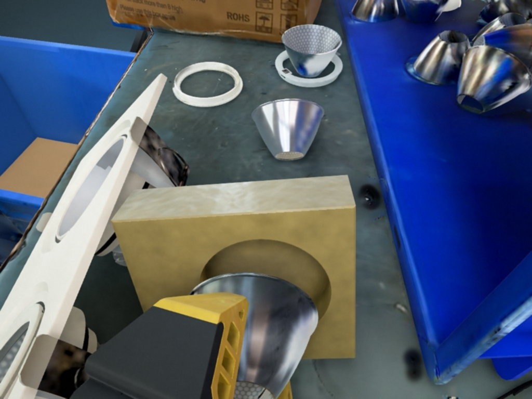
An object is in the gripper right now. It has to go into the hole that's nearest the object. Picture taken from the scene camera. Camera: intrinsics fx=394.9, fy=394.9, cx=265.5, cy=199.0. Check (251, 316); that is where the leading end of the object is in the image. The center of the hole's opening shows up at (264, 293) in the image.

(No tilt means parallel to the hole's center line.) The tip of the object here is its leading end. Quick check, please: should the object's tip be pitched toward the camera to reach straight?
No
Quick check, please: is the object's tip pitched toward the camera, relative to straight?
Yes
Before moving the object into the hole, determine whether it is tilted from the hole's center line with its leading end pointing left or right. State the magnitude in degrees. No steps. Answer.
left, 1°
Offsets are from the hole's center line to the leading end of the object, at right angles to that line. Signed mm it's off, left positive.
6 mm
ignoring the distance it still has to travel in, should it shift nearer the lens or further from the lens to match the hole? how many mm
nearer the lens, 10 mm
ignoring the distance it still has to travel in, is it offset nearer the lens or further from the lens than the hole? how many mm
further from the lens, 10 mm
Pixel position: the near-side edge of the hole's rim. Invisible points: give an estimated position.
(270, 239)
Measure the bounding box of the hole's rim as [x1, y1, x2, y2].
[199, 239, 331, 339]
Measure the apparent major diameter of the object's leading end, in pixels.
134 px
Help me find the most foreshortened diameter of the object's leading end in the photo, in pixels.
79 px
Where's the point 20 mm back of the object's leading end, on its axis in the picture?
(247, 348)
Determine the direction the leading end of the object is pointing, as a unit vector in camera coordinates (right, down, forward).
[0.06, -0.62, 0.78]
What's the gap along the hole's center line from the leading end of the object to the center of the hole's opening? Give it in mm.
9 mm
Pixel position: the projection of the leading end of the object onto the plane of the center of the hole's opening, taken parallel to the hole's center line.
(252, 304)
